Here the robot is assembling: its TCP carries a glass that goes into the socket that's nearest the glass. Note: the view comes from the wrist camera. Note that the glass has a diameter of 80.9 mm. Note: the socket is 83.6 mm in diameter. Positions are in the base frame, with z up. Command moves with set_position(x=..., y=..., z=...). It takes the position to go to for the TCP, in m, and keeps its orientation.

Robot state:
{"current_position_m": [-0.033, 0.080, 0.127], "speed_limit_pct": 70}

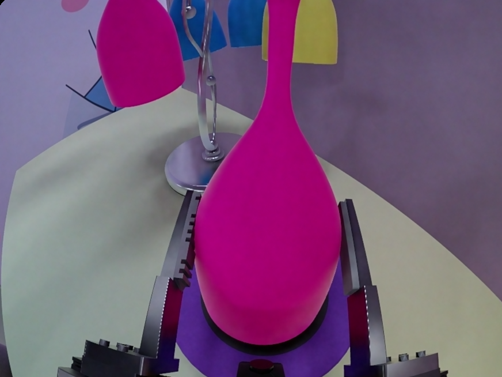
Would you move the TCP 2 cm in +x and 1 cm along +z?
set_position(x=-0.013, y=0.080, z=0.137)
